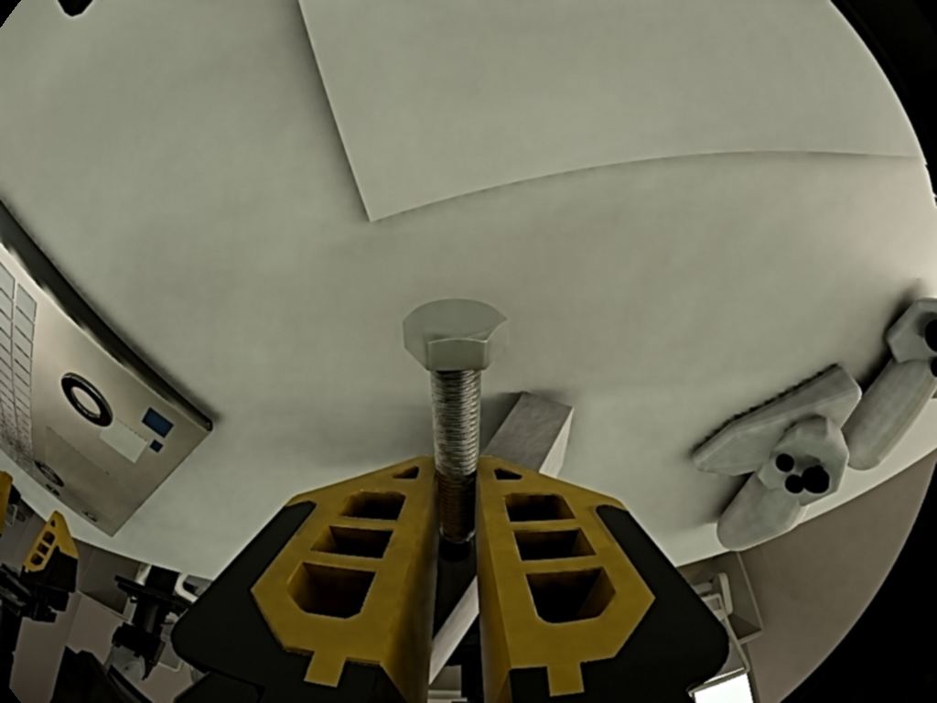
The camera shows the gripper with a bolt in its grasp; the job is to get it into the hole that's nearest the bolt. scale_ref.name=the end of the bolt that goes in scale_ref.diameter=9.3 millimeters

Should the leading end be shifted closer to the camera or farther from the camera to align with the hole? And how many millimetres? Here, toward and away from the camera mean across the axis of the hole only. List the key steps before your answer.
Leading end at x=458, y=530, hole at x=453, y=544
Gap along the axis ≈ 4.6 mm
Pushed straight in, it lands at x=459, y=538
Its miss has a component of 5.6 px farther from the camera
Scale that way ≈ 3.21 px/mm
Offset = 5.6 / 3.21 = 1.7 mm
Answer: Closer, 1.7 mm

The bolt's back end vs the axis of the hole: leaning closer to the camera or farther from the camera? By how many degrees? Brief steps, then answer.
If it were straight, the bolt would be seen about 27° from end-on
It's seen about 34° from end-on
Its back end leans 34 - 27 = 7° farther from the camera, so its leading end points closer to the camera
Answer: Farther, 7°

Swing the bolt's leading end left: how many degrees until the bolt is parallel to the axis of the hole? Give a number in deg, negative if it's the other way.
-5

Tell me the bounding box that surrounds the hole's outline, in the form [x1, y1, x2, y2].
[434, 528, 472, 561]

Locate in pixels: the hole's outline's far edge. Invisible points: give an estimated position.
x=450, y=528

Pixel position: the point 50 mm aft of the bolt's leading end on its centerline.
x=455, y=372

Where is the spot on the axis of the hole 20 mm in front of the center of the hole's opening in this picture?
x=446, y=509

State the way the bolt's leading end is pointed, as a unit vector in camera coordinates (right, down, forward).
[-0.01, 0.87, 0.50]

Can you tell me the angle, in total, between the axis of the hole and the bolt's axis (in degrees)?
9°
